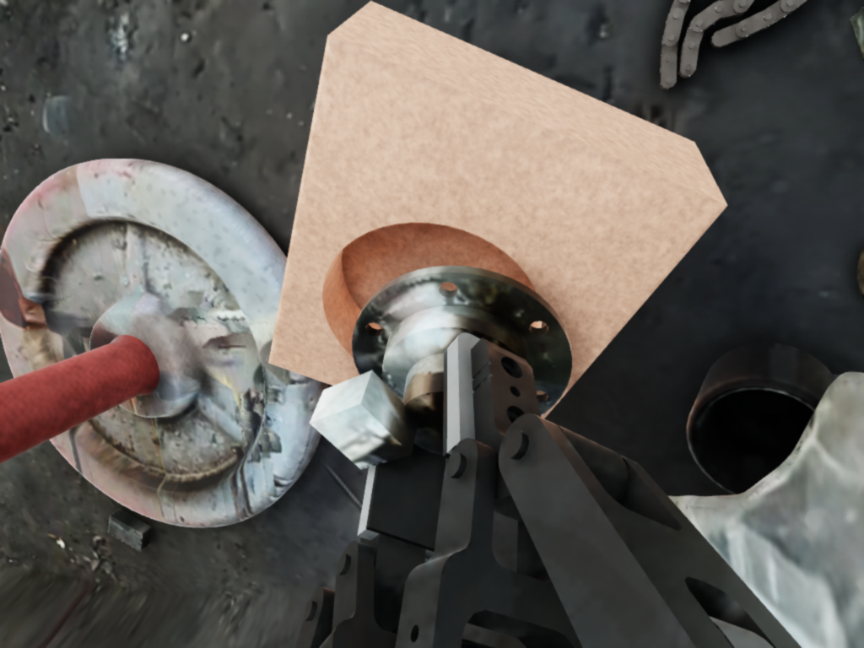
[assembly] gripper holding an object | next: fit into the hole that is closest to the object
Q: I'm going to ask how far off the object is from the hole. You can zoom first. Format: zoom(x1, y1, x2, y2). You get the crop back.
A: zoom(190, 0, 720, 530)
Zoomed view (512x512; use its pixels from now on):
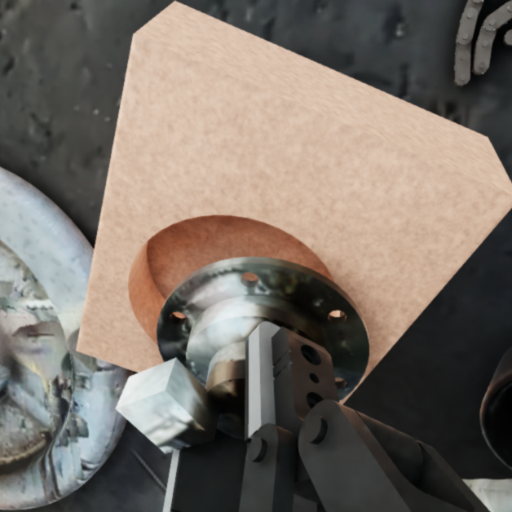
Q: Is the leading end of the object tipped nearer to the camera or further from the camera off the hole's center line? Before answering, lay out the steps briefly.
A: If it were straight, the object would be seen about 45° from end-on
It's seen about 43° from end-on
Its back end leans 45 - 43 = 2° nearer to the camera, so its leading end points further from the camera
So: further
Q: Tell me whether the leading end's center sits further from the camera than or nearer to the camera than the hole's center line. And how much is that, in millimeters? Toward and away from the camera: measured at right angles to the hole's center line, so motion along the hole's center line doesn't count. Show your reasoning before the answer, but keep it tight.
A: Leading end at [261, 343], hole at [231, 308]
Gap along the axis ≈ 10.3 mm
Pushed straight in, it lands at [264, 322]
Its miss has a component of 6.5 px further from the camera
Scale that way ≈ 2.1 px/mm
Offset = 6.5 / 2.1 = 3.1 mm
So: further, 3.1 mm
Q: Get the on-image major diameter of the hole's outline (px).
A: 215 px
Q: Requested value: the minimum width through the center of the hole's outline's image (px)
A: 160 px
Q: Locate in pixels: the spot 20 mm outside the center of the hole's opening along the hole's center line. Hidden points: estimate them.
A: [220, 349]
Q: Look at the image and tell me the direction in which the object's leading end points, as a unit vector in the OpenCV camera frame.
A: [0.15, -0.63, 0.76]
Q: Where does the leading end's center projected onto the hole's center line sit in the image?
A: [226, 328]
